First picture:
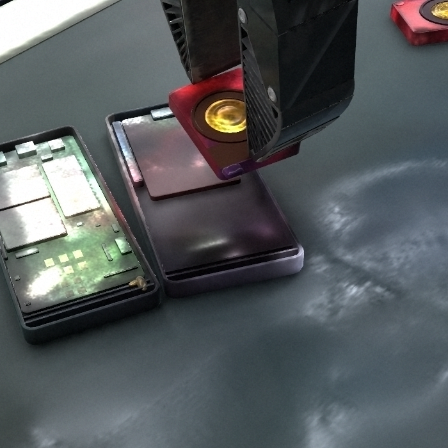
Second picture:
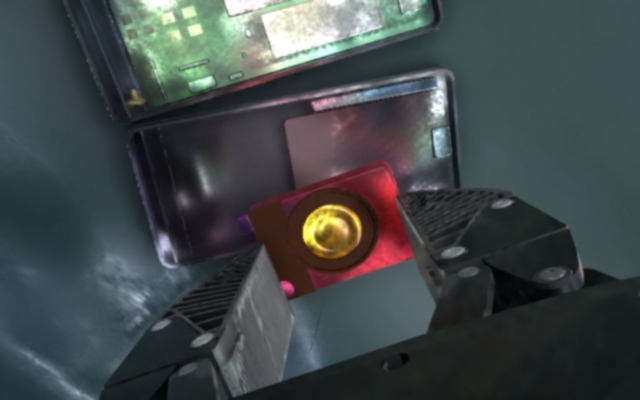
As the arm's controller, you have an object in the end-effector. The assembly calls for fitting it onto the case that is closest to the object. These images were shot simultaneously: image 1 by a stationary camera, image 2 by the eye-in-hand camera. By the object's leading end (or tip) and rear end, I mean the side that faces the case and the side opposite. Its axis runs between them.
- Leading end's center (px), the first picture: (232, 128)
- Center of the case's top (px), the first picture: (193, 176)
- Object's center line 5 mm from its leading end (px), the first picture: (232, 118)
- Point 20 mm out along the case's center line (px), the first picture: (191, 133)
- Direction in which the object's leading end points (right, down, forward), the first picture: [0.09, 0.58, 0.81]
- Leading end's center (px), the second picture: (332, 227)
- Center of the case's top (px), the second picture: (307, 169)
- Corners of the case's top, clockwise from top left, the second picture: (120, 129), (454, 65), (466, 204), (162, 272)
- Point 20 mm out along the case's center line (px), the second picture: (317, 184)
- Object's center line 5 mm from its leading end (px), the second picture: (333, 233)
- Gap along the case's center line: 16.2 mm
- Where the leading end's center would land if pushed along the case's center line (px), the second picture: (323, 212)
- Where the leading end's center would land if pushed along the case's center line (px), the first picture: (232, 163)
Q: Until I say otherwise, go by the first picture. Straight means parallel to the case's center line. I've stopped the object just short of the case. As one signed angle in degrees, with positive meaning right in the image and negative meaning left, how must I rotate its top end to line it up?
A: -2°
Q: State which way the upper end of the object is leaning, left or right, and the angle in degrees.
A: Right, 2 degrees
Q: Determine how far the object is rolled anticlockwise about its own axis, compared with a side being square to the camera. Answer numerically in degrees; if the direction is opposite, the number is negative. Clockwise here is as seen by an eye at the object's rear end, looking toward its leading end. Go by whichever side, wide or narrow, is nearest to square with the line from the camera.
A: 29
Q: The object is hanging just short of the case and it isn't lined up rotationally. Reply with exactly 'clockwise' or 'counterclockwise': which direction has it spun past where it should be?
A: counterclockwise
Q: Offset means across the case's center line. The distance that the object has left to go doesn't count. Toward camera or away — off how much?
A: 7.4 mm away from the camera.
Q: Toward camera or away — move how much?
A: 7.4 mm toward the camera.
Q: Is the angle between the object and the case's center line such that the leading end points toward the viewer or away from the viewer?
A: Away
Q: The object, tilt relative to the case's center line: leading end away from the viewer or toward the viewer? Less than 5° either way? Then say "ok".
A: Away
